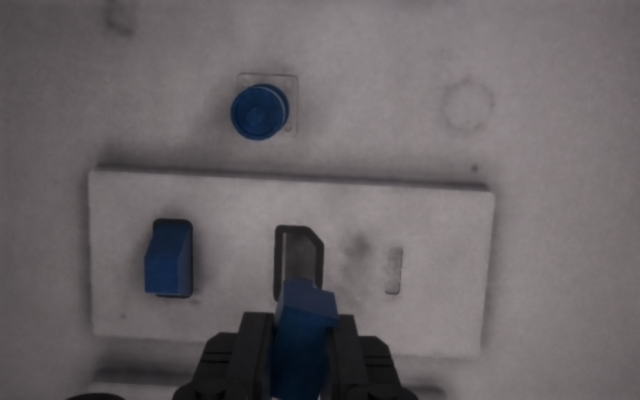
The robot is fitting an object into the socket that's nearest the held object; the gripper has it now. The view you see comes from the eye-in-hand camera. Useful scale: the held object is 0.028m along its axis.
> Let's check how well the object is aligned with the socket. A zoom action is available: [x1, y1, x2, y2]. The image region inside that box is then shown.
[210, 190, 410, 390]
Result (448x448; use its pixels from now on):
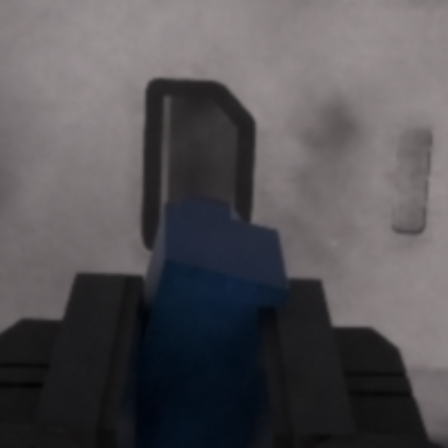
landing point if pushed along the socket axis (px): [214, 195]
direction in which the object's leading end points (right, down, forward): [-0.02, -0.20, 0.98]
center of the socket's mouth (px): [198, 168]
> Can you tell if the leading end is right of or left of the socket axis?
right
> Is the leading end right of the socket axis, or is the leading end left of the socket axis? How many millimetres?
right, 2.8 mm
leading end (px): [199, 271]
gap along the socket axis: 27.5 mm
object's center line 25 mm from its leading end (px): [197, 363]
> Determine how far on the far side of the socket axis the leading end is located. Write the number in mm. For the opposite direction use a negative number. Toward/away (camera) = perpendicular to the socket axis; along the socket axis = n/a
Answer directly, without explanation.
+3.1
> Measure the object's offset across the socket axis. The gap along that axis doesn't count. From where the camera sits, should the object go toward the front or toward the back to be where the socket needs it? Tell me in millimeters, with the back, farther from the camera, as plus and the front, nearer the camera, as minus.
-3.1 mm
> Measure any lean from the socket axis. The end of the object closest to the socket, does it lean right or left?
It leans left.
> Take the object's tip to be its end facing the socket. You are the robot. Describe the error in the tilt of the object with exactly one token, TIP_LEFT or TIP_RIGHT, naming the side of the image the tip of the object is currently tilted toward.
TIP_LEFT
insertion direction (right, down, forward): [0.04, -0.20, 0.98]
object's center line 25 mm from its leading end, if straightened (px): [180, 364]
